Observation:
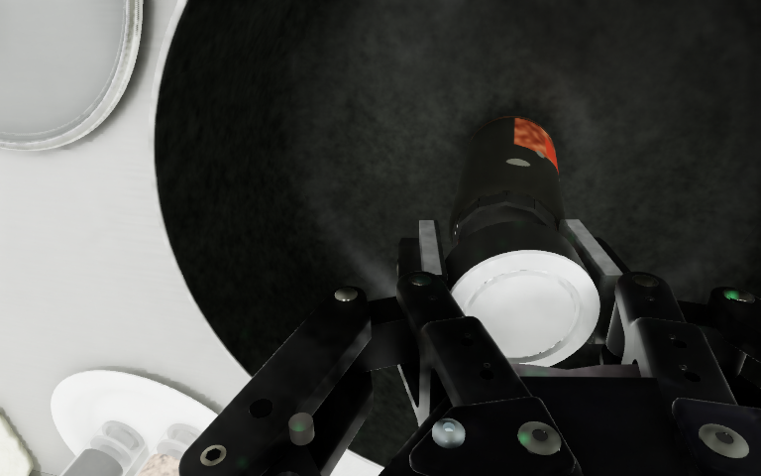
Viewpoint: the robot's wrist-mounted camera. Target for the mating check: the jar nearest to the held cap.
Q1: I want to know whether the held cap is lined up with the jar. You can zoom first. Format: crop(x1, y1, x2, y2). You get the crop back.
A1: crop(390, 110, 620, 340)
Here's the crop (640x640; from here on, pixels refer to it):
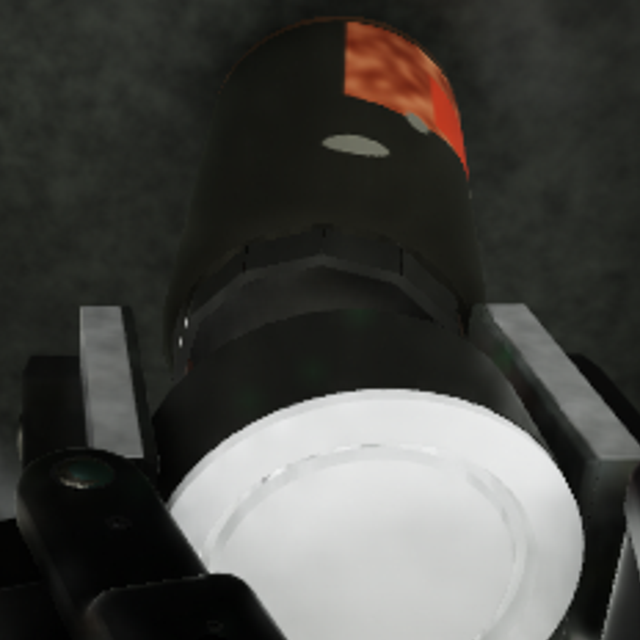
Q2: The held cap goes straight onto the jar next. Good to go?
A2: No. Tilt the held cap's back end 12 deg left, pivoting on its leading end. Shift the held cap 2 mm left and 3 mm away from the camera. Then guide it straight on.
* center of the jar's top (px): (318, 384)
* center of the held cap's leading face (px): (327, 477)
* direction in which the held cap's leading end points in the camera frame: [0.03, -0.51, 0.86]
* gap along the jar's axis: 23 mm
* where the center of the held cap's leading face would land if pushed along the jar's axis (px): (332, 362)
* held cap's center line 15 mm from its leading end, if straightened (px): (324, 569)
